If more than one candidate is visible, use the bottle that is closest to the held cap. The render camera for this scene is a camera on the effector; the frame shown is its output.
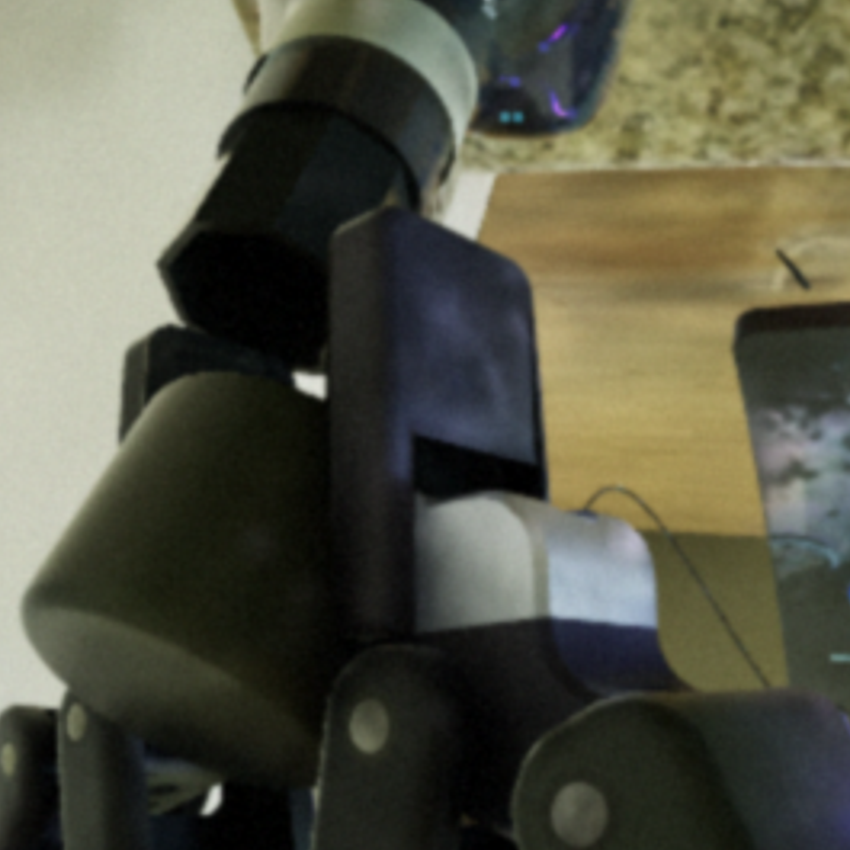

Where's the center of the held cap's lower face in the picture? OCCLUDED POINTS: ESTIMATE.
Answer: (287, 488)
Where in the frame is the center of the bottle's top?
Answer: (258, 303)
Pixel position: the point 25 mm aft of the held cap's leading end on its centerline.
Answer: (175, 700)
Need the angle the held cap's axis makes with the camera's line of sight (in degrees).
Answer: 58°
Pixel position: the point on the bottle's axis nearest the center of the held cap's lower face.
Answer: (177, 466)
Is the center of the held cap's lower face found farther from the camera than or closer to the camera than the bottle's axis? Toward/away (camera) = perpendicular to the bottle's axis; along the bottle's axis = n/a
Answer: Closer
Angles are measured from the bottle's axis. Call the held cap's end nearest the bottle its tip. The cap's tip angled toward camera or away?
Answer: away
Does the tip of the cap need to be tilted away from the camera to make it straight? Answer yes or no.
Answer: no
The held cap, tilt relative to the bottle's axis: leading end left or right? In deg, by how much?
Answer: Right, 5°
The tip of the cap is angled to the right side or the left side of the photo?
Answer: It is angled to the right side.
